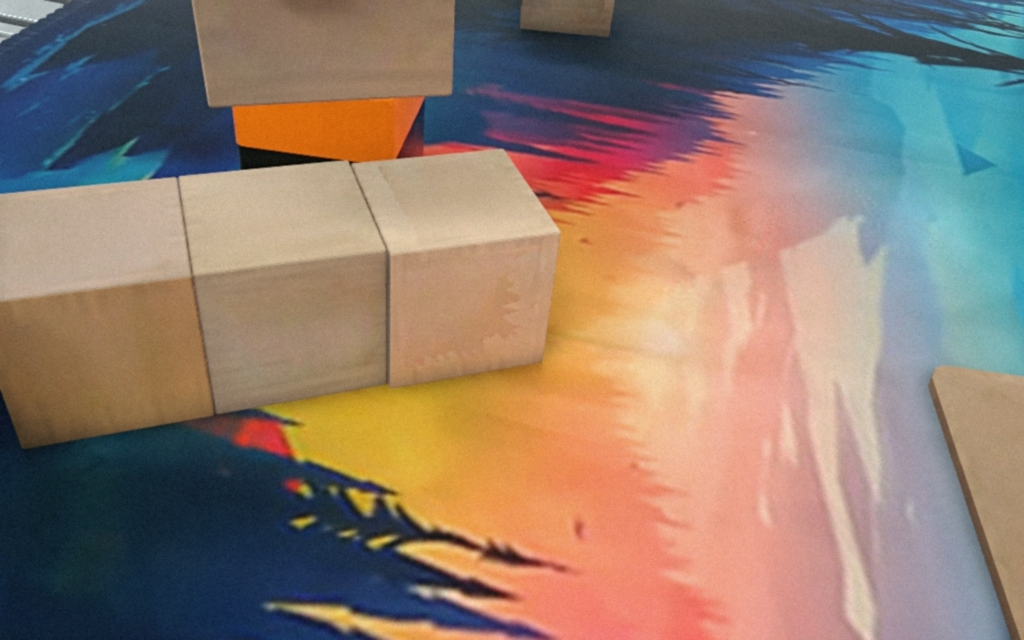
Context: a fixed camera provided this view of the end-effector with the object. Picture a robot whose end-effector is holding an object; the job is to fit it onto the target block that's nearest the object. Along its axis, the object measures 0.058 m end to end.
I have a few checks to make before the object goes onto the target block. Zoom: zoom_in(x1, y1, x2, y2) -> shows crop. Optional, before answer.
zoom_in(40, 0, 590, 550)
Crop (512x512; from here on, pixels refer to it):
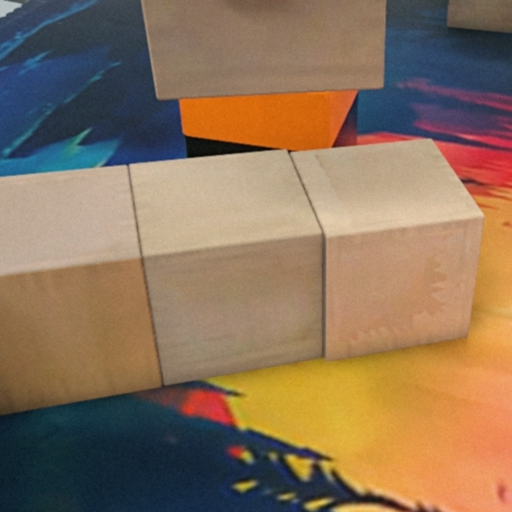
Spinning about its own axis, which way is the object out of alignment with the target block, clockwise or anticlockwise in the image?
It's out clockwise.
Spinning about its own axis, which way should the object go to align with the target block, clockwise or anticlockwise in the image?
It should go anticlockwise.
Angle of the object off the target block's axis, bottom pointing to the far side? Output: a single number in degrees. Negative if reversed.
+1
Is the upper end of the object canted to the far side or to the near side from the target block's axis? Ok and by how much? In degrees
1 deg to the near side
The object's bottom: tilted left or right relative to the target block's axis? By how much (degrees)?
1 deg right
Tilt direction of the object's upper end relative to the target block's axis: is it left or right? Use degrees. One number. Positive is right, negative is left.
-1
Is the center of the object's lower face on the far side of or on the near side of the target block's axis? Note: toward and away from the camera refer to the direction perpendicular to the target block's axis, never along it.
Near side
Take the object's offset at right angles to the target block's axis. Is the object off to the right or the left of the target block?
It's off to the right.
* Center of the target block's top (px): (221, 196)
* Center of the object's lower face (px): (263, 48)
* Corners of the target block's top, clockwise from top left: (127, 163), (287, 147), (324, 232), (141, 256)
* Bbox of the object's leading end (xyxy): [157, 5, 384, 101]
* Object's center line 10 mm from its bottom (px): (261, 14)
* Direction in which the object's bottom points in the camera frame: [-0.07, 0.76, 0.64]
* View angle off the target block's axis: 58 deg
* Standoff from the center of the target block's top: 65 mm
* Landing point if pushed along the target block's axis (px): (272, 234)
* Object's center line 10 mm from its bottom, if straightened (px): (262, 13)
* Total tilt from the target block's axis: 2 deg
